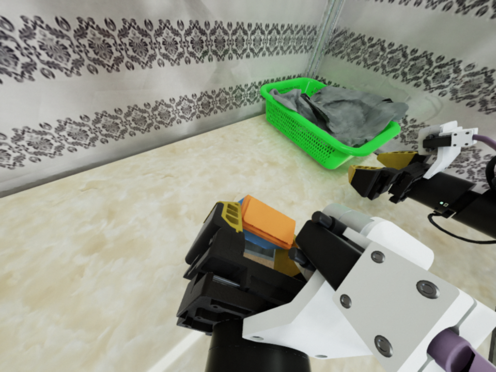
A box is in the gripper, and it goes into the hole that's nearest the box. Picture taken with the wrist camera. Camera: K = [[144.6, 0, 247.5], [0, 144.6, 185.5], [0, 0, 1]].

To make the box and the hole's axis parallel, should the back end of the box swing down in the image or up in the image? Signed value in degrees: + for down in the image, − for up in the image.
1

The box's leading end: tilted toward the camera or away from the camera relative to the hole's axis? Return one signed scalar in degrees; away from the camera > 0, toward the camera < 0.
0

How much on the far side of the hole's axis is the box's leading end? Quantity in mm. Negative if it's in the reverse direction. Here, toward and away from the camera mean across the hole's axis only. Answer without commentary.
-5.5

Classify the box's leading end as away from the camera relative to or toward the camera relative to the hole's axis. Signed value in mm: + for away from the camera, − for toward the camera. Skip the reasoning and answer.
-5.5

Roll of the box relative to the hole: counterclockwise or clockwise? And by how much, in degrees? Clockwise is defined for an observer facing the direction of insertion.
6 degrees clockwise

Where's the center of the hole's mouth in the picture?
x=253, y=236

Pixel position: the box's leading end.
x=249, y=227

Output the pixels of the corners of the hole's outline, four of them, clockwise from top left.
x=234, y=213, x=277, y=230, x=273, y=257, x=225, y=242

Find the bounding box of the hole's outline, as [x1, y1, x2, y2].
[225, 213, 277, 257]

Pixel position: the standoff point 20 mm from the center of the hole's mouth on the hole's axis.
x=261, y=235

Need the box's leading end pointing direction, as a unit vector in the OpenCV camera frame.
[-0.43, 0.36, 0.83]

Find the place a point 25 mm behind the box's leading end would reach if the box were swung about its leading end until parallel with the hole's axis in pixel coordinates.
x=258, y=224

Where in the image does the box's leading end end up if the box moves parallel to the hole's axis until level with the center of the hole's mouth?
x=248, y=227
